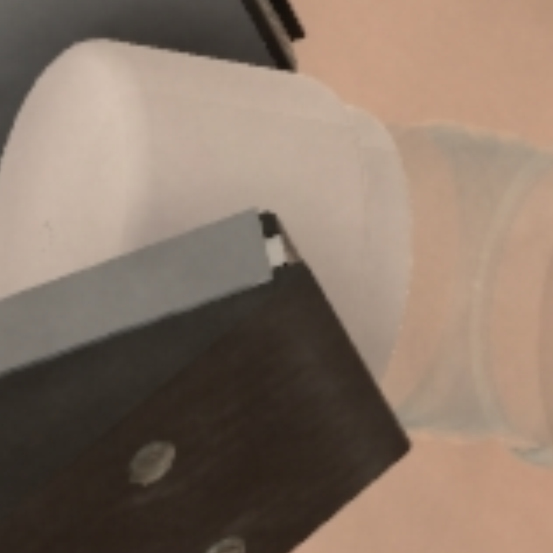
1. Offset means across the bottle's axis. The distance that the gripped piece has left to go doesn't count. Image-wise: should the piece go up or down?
Up

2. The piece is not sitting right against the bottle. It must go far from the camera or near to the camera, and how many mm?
Far from the camera, by 1 mm.

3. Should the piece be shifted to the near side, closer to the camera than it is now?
No

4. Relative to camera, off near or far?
Near
